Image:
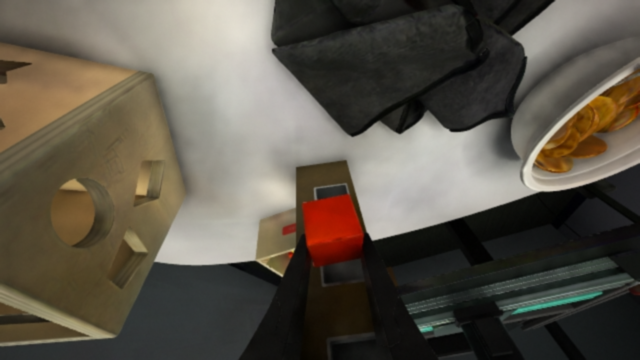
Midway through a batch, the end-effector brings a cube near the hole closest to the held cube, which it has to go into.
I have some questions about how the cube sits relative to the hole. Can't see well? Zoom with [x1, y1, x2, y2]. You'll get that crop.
[260, 200, 370, 310]
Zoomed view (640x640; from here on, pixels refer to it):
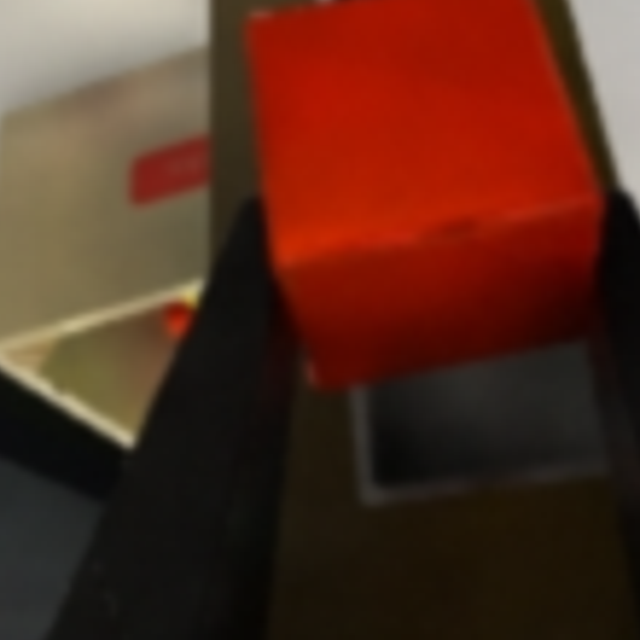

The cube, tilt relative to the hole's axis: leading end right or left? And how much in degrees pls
0.0 degrees

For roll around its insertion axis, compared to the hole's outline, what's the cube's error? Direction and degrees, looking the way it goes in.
Counterclockwise 4.1°

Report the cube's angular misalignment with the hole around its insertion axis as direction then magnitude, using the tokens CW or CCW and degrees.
CCW 4.1

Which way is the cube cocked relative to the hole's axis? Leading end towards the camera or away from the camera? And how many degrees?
towards, 0.2 degrees

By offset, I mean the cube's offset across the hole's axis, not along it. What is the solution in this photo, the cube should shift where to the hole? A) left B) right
B

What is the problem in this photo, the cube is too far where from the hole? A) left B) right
A

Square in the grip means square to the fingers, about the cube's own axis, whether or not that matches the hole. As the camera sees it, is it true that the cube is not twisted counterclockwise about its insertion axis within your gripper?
No

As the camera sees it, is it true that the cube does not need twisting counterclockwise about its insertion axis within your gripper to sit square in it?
Yes

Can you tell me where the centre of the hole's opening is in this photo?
[480, 350]

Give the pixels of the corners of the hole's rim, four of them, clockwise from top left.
[352, 258], [574, 229], [629, 455], [373, 488]

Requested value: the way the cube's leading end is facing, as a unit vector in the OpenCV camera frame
[0.11, 0.70, 0.71]

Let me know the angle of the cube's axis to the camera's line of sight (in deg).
27.5 degrees

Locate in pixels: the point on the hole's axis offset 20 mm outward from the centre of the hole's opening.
[475, 280]

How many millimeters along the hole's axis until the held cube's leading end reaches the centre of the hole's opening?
30.7 mm

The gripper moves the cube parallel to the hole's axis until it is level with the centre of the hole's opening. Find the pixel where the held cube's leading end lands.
[441, 356]

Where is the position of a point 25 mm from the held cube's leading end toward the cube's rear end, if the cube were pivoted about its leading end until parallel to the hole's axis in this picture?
[410, 121]

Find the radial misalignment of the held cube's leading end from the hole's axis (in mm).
5.2 mm
